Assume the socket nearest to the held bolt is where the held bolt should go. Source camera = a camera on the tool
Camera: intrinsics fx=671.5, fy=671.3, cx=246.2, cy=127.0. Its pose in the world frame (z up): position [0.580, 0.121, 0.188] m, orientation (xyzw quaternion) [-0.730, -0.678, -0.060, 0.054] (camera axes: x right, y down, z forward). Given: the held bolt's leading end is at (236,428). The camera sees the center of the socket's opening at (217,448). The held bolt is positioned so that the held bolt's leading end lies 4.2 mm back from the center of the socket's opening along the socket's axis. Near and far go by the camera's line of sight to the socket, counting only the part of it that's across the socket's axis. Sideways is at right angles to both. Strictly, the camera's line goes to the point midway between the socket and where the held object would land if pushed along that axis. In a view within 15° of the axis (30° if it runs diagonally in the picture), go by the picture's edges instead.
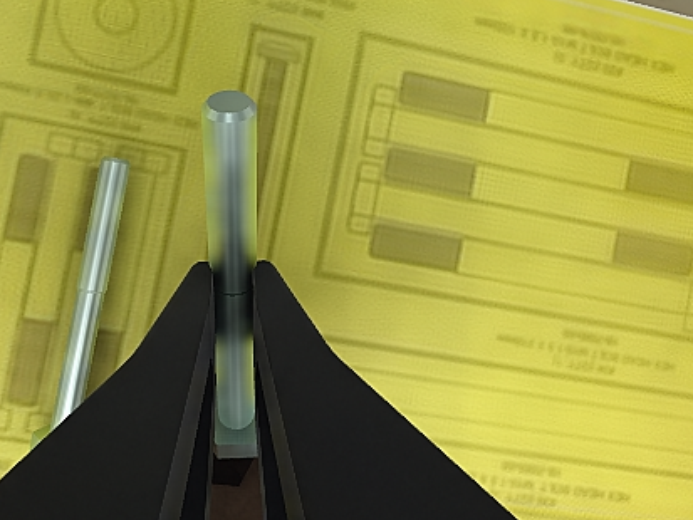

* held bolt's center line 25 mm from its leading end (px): (234,345)
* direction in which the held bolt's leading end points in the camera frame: [0.01, 0.83, 0.55]
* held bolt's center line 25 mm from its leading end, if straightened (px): (271,348)
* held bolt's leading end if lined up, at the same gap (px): (222,436)
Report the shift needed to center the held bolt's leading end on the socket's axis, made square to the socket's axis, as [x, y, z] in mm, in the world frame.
[0.3, -3.0, 1.6]
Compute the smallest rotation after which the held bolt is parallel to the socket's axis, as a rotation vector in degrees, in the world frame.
[-8, 3, -12]
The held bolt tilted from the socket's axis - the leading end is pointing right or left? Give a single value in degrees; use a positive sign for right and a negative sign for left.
14
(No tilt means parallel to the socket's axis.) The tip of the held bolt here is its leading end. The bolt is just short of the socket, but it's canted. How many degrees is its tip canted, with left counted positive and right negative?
-14°
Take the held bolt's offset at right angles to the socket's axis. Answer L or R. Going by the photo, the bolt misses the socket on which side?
R
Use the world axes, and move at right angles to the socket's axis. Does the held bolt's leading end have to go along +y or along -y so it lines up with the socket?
-y
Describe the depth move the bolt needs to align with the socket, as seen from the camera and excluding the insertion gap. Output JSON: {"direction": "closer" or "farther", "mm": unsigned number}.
{"direction": "closer", "mm": 2.9}
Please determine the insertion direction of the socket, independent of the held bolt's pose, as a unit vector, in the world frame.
[0.79, -0.23, -0.57]
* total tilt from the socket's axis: 15°
